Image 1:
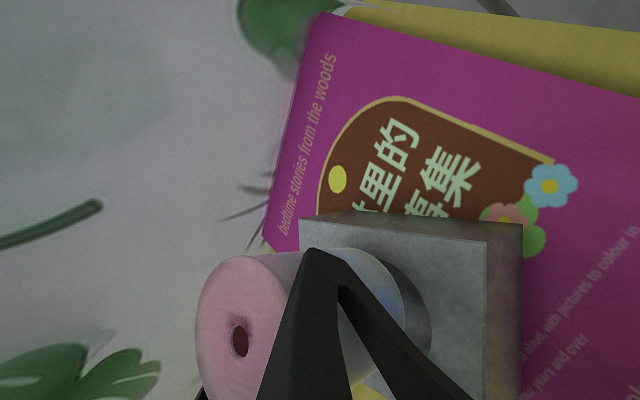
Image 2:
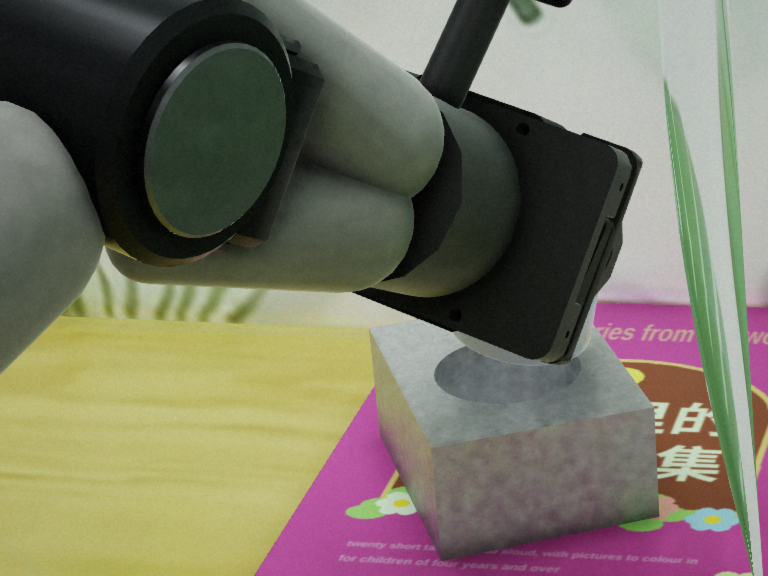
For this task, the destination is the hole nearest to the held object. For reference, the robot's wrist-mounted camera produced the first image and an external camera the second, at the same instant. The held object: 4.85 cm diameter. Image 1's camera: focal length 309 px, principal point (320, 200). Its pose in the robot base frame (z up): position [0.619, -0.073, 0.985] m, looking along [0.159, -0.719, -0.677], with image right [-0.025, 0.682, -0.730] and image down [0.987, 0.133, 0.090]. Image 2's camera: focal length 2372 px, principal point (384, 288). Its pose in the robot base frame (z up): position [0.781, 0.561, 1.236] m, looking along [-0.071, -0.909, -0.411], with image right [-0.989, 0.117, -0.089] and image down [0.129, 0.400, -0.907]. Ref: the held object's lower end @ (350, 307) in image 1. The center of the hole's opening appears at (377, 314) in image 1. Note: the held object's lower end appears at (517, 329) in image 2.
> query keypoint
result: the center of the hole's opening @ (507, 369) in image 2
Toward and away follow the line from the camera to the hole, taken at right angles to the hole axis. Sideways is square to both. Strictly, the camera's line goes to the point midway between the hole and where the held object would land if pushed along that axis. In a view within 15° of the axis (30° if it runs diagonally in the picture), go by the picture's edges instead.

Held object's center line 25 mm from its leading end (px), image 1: (310, 319)
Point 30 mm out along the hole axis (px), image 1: (327, 342)
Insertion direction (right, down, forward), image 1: [0.73, -0.09, 0.68]
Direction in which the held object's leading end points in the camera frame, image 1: [0.63, 0.09, 0.77]
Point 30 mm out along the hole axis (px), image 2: (501, 288)
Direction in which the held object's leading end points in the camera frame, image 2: [-0.12, 0.87, 0.49]
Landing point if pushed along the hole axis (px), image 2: (520, 360)
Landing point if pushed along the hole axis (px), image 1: (368, 298)

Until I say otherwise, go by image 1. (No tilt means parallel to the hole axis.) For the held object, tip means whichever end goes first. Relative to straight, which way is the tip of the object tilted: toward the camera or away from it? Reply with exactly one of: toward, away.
away

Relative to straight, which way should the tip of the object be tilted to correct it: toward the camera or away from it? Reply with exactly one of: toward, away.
toward

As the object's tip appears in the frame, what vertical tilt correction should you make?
Tip tilted up

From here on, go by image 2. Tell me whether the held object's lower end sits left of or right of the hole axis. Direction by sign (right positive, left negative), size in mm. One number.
4.5

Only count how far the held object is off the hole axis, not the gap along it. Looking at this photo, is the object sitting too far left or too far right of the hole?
It's sitting too far right.
